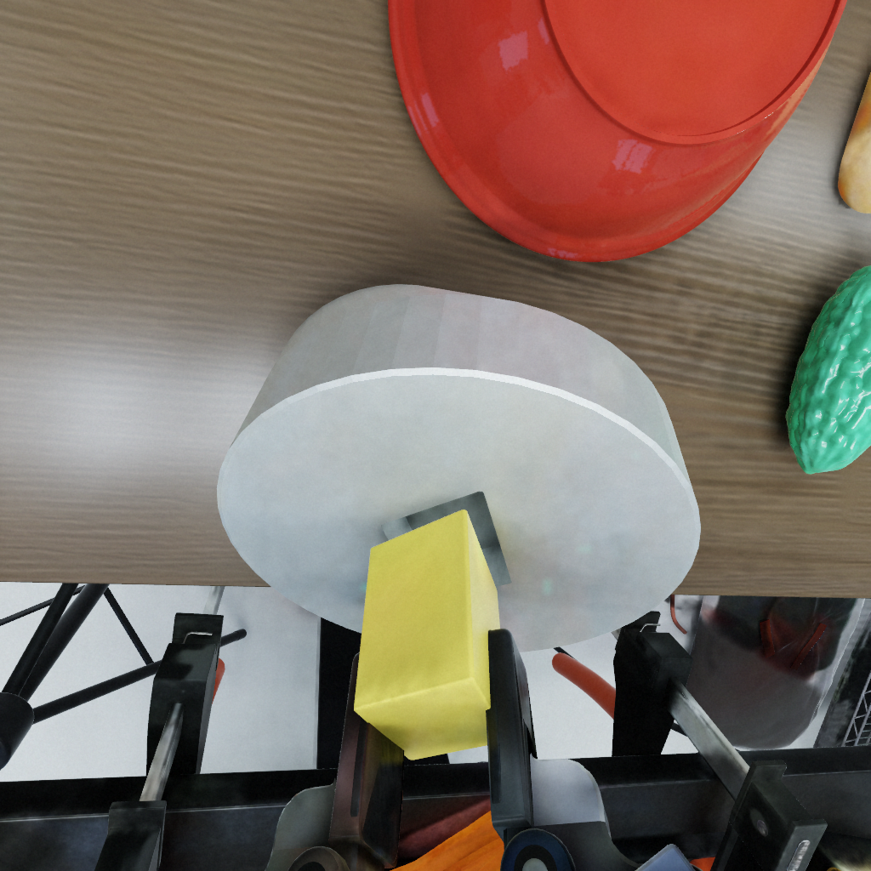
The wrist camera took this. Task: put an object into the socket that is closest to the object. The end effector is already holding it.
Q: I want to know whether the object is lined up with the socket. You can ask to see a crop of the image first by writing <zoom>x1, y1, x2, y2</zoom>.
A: <zoom>250, 430, 650, 830</zoom>
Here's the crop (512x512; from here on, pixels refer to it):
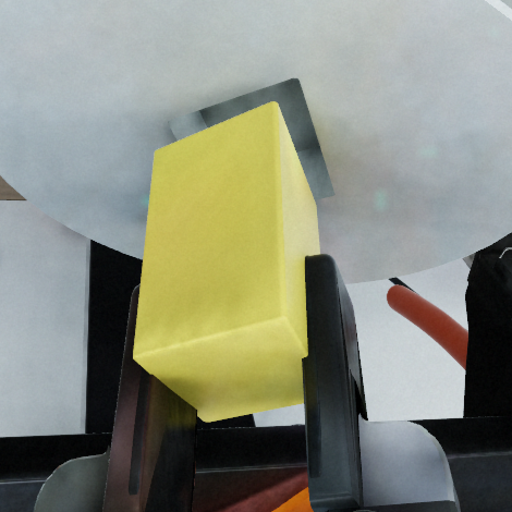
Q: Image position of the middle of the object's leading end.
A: [239, 178]
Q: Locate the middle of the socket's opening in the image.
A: [254, 159]
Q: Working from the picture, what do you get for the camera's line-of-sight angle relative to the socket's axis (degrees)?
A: 57 deg
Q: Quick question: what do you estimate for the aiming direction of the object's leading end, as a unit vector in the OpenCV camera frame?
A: [-0.01, -0.71, 0.71]
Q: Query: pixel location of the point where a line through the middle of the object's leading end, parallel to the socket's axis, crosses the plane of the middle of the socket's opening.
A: [241, 159]
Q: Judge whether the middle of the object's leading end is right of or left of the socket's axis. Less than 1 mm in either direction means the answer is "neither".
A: left
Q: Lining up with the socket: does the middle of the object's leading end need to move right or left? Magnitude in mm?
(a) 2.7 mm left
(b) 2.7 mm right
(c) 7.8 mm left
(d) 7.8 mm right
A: b
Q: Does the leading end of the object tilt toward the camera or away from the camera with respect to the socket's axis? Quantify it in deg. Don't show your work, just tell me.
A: 0 deg
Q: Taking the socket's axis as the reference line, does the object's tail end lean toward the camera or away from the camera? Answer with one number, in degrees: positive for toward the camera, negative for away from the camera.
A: 0
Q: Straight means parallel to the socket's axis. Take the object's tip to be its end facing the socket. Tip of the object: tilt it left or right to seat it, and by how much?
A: Right by 6°
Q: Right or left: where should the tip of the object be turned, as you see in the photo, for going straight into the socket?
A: right
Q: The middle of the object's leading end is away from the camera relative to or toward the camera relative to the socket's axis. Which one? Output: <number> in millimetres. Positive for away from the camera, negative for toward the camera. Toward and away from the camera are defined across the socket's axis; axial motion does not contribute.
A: 0.4
